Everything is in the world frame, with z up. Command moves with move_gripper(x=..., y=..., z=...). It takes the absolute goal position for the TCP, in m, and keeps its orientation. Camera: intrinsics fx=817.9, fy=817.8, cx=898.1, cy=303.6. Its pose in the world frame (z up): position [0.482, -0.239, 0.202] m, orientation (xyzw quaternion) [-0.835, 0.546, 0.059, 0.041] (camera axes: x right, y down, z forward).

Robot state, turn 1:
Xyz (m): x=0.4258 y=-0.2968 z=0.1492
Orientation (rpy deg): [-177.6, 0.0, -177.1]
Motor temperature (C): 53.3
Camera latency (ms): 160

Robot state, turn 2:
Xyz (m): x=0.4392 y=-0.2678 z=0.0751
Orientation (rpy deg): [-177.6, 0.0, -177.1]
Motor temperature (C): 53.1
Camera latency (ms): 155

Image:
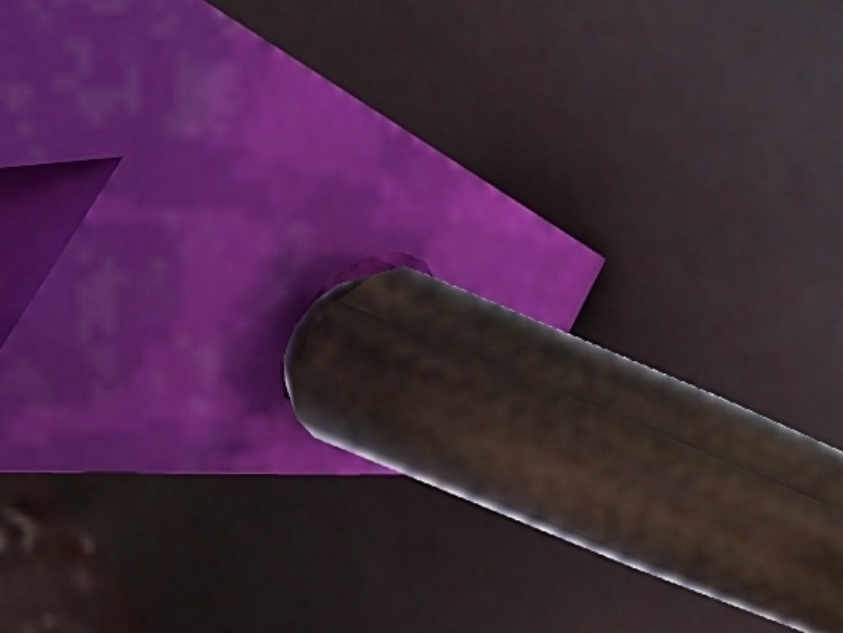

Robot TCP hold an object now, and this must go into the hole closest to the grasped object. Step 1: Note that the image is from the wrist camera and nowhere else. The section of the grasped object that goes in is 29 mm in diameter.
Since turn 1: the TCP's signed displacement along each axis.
x=0.0134 y=0.0290 z=-0.0741

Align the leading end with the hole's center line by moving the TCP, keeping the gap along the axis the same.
move_gripper(x=0.4351, y=-0.2679, z=0.0584)
